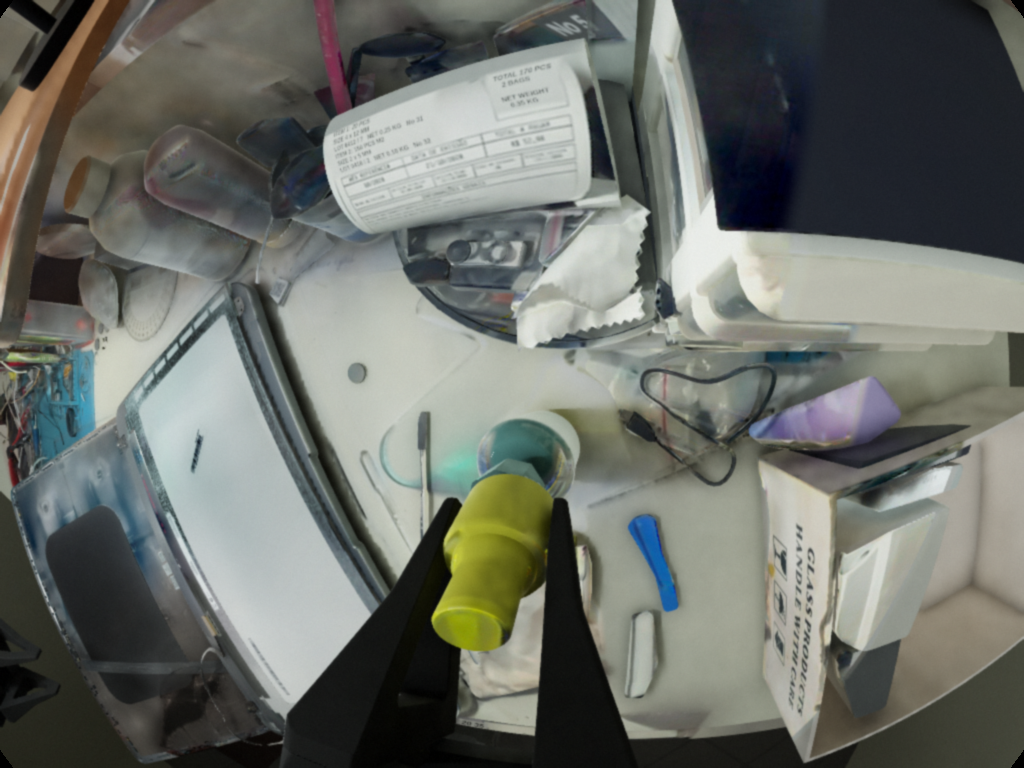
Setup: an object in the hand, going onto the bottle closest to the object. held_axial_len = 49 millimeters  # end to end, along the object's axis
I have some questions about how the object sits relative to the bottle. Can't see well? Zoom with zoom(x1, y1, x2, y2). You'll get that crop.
zoom(360, 390, 650, 680)
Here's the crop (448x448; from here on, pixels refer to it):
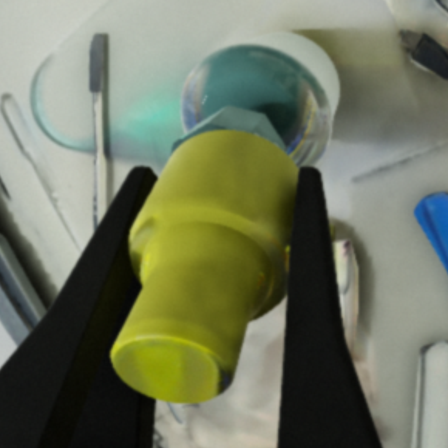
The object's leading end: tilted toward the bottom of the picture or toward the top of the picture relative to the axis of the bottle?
Up
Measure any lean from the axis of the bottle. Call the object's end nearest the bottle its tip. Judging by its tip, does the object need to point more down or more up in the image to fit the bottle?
down
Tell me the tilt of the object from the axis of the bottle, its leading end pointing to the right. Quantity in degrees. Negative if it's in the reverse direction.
+0.3
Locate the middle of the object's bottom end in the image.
(235, 192)
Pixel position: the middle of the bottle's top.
(218, 177)
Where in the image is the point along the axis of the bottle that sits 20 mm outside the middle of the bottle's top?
(195, 206)
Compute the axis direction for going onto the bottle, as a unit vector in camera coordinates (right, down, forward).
[0.18, 0.00, 0.98]
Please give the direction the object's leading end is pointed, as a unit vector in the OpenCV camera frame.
[0.18, -0.26, 0.95]
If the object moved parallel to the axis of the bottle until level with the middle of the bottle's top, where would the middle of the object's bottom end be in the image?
(244, 178)
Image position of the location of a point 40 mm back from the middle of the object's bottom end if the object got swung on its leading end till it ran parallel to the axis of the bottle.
(182, 273)
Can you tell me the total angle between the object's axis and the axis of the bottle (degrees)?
15.0°
